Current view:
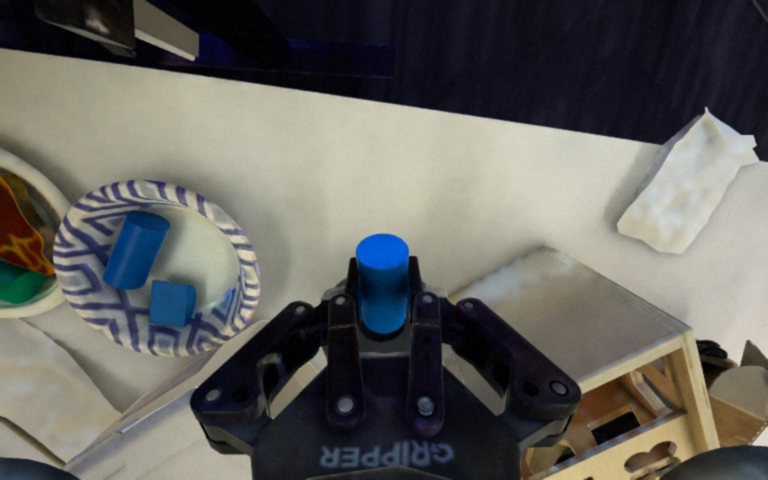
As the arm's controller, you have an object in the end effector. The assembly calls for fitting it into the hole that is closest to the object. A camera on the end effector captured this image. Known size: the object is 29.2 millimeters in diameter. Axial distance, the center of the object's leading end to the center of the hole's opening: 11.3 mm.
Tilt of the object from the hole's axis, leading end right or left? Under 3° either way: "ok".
ok

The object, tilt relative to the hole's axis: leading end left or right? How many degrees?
1° right

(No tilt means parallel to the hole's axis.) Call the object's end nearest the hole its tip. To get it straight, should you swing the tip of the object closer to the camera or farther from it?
farther

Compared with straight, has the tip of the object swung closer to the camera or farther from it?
closer

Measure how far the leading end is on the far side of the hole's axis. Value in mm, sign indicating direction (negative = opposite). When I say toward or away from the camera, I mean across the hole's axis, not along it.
-3.8

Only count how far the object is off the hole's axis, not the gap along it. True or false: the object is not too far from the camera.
True

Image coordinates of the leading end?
(384, 314)

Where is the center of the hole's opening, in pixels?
(381, 317)

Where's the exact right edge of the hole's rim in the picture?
(406, 317)

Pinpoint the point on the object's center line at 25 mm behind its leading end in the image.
(383, 290)

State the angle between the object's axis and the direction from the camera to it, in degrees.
35

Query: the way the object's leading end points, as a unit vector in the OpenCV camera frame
[0.02, 0.75, 0.66]

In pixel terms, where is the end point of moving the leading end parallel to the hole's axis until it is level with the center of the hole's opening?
(384, 322)
